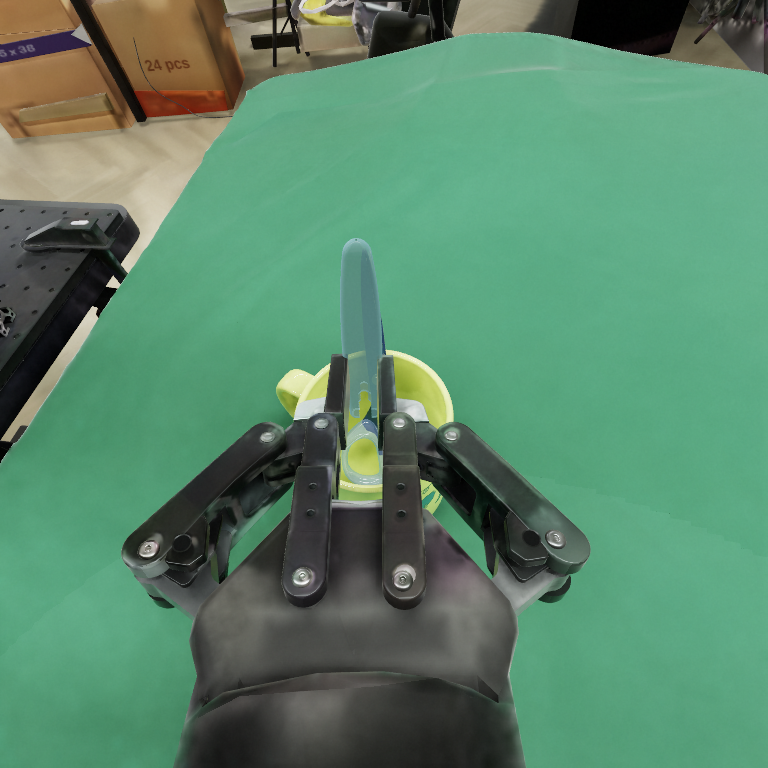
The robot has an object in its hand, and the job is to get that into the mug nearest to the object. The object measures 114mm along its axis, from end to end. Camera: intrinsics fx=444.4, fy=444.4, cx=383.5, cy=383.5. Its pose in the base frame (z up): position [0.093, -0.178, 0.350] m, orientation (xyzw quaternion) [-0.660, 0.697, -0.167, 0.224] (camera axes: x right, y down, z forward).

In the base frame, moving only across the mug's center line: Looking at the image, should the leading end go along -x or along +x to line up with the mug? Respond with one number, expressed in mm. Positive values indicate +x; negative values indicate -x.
0.5
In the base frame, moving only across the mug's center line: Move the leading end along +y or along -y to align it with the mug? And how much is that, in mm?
3.4 mm -y
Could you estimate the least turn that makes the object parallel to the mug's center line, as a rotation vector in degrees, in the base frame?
[-6, 0, 0]
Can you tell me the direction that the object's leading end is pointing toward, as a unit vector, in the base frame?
[0.00, 0.10, -0.99]
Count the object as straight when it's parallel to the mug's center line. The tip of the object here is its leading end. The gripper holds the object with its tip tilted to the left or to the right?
The tip is tilted to the left.
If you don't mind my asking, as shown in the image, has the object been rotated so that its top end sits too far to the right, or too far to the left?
Its top end sits 6° too far to the right.
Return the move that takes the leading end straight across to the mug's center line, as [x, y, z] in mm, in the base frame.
[0.5, -3.4, 0.0]
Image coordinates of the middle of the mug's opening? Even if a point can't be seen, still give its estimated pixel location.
(372, 413)
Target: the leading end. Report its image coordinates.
(365, 412)
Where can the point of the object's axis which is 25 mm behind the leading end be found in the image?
(364, 388)
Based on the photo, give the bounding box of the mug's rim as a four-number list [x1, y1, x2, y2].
[298, 353, 447, 485]
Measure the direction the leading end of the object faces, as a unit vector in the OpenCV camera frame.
[-0.01, 0.53, 0.85]
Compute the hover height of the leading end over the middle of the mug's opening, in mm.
1.7
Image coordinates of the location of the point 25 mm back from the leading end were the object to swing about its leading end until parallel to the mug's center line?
(359, 388)
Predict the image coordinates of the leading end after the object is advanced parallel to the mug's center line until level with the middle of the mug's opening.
(365, 414)
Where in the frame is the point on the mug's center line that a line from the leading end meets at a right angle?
(371, 411)
